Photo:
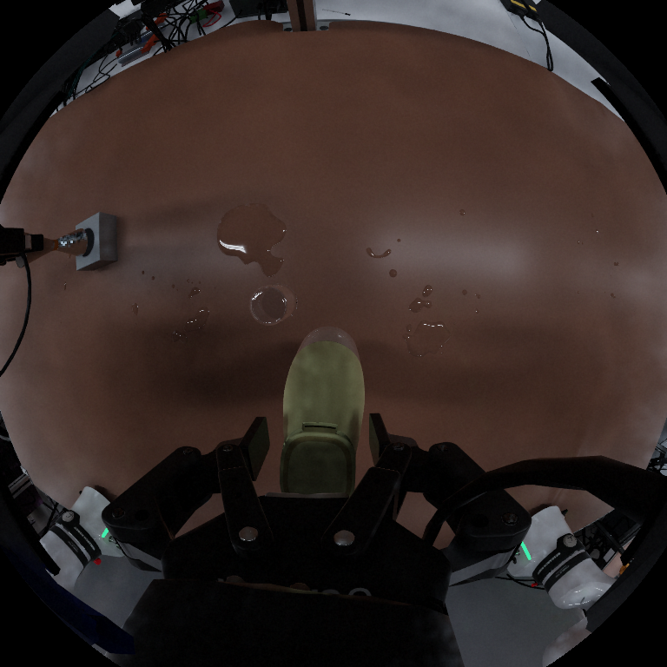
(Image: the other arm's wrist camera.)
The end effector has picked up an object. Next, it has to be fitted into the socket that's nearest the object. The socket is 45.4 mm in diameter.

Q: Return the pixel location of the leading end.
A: (80, 242)

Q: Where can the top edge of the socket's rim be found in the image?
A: (88, 228)

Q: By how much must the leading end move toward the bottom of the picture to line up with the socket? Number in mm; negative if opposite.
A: -1.1

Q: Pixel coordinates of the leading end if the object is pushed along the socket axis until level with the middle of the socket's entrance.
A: (84, 242)

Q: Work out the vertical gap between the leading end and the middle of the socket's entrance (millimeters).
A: 10.0 mm

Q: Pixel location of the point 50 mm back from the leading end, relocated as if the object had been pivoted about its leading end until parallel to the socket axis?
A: (56, 240)

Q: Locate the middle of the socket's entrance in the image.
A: (86, 242)

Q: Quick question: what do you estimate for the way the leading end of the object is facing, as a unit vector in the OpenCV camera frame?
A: [0.03, -0.30, 0.95]

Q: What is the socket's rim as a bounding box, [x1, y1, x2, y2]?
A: [78, 228, 94, 256]

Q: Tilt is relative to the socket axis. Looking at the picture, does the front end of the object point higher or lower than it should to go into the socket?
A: higher

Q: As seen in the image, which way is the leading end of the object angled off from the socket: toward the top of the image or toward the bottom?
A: top

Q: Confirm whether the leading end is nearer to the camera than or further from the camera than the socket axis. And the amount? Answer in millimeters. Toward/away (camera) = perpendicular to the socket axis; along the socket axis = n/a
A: Hard to tell from this view: somewhere between 7.0 mm nearer and 6.0 mm further. A closer look or another angle would help.
